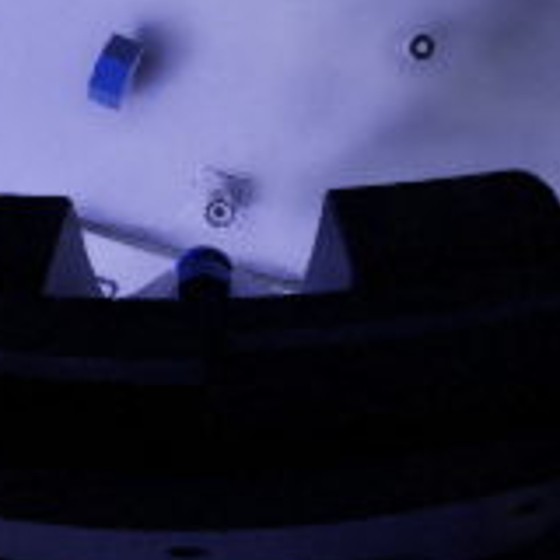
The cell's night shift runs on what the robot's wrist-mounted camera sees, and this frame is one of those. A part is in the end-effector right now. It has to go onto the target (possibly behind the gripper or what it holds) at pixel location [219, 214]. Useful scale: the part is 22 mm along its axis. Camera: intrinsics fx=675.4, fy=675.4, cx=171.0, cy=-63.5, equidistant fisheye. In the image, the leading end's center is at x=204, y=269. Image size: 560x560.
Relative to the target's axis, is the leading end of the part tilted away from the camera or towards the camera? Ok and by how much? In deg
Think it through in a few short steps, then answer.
Leading end at x=204, y=269
10 mm back along its center line: x=205, y=289
If it were straight, that would be at x=204, y=283
The difference has a component of 6.3 px away from the camera
At about 3.75 px/mm, that's 6.3 / 3.75 = 1.7 mm
Its rear end leans asin(1.7 / 10) = 10° that way, so its leading end points towards the camera
Answer: towards, 10°
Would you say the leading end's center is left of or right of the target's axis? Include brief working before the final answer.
Leading end at x=204, y=269, target at x=219, y=214
Gap along the axis ≈ 26.2 mm
Pushed straight on, it lands at x=203, y=239
Its miss has a component of 18.6 px left
Scale that way ≈ 3.48 px/mm
Offset = 18.6 / 3.48 = 5.3 mm
Answer: left
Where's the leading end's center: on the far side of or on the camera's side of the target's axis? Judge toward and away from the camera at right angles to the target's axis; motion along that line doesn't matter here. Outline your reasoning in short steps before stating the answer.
Leading end at x=204, y=269, target at x=219, y=214
Gap along the axis ≈ 26.2 mm
Pushed straight on, it lands at x=203, y=239
Its miss has a component of 23.6 px away from the camera
Scale that way ≈ 3.24 px/mm
Offset = 23.6 / 3.24 = 7.3 mm
Answer: far side
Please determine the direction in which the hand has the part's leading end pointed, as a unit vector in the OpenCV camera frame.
[0.03, -0.02, 1.00]
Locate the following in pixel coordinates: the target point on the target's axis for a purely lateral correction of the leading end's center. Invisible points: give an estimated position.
x=223, y=241
